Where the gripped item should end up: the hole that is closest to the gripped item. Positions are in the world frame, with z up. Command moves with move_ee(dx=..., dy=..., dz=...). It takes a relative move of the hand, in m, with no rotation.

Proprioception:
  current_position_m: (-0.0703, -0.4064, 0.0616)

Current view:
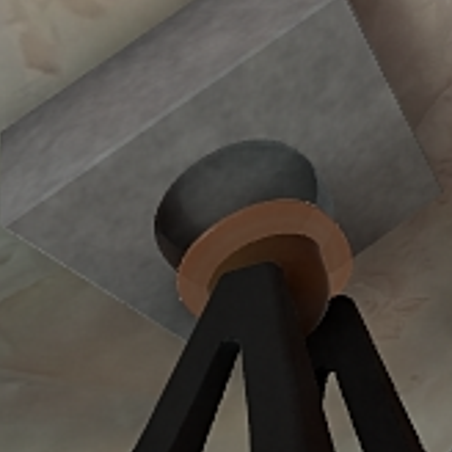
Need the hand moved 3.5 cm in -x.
move_ee(dx=-0.0350, dy=0.0000, dz=0.0000)
